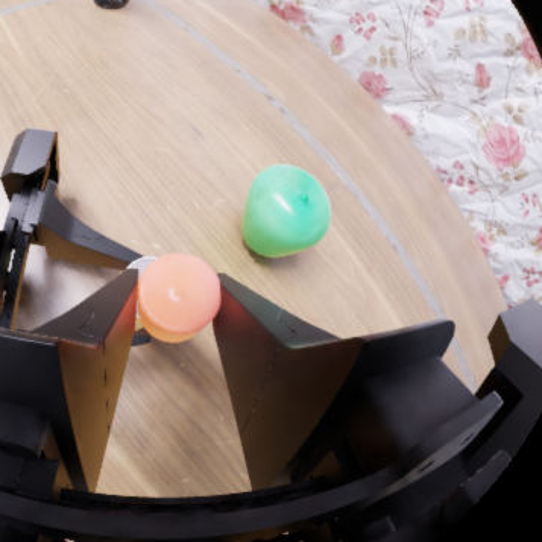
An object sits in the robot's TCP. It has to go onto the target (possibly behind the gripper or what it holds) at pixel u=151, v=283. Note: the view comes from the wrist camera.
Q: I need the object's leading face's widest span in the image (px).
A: 70 px

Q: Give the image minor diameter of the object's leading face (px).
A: 67 px

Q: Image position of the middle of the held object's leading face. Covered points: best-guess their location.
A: (173, 307)

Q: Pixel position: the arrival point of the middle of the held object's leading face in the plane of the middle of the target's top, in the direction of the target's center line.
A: (168, 311)

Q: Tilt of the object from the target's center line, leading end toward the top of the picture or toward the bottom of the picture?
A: down

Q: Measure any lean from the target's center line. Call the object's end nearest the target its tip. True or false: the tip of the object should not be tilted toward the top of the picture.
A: False

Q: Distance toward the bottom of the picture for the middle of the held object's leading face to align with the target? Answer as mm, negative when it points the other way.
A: -12

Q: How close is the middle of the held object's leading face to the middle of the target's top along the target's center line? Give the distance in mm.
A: 10 mm

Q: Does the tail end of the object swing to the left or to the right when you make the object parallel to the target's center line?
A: right

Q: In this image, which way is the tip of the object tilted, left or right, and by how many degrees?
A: Right, 8 degrees

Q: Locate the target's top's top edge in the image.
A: (151, 256)

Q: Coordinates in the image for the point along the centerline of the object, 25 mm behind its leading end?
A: (180, 290)

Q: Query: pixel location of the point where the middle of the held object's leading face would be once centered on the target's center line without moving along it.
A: (155, 277)

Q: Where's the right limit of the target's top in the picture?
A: (179, 284)

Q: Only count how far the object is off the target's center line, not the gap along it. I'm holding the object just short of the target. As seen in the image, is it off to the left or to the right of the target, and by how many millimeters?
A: To the right, 7 mm

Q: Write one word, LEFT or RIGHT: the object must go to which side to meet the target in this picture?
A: LEFT

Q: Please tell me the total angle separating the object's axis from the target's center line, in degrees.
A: 8°
